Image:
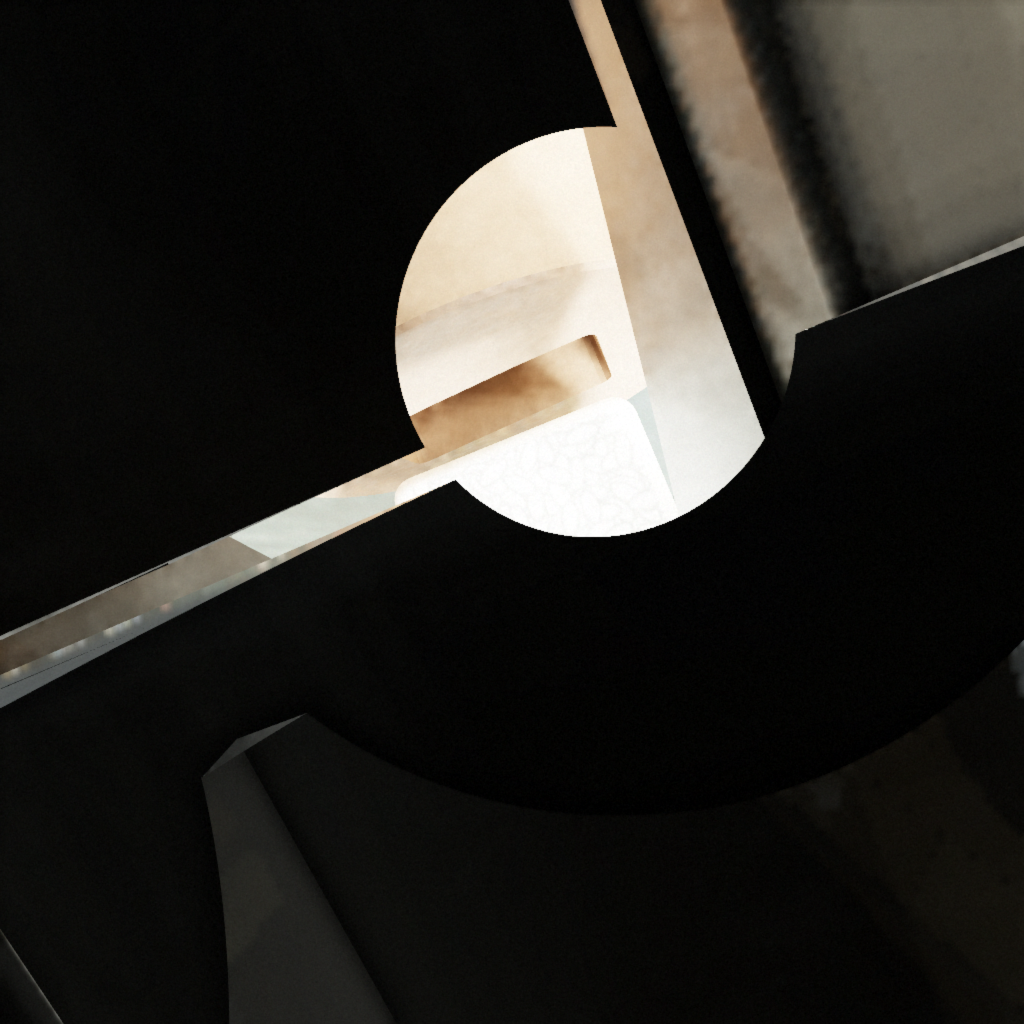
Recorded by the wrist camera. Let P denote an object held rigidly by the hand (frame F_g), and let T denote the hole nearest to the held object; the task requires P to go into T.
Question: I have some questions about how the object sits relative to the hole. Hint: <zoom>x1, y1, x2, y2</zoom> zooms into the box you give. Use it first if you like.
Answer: <zoom>290, 190, 680, 580</zoom>
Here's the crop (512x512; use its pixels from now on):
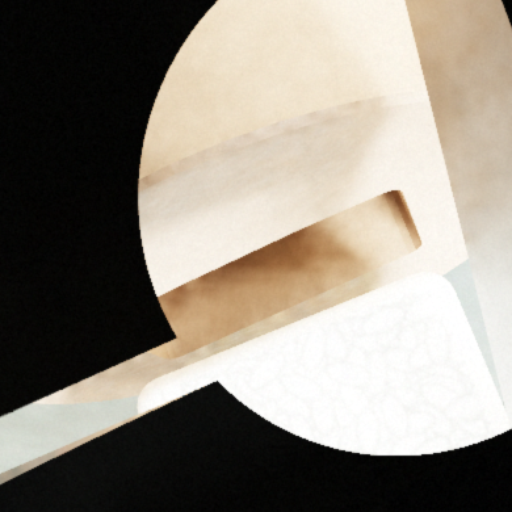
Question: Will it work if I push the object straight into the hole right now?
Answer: Not yet. Turn the object 6.2° counterclockwise, as seen from its back end. Then push it straight in.
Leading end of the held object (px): (295, 344)
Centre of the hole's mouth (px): (268, 285)
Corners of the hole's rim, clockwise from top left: (86, 329), (399, 182), (423, 247), (171, 361)
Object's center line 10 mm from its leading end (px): (326, 424)
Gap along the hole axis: 8.0 mm
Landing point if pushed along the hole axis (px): (271, 283)
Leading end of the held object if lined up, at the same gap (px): (292, 346)
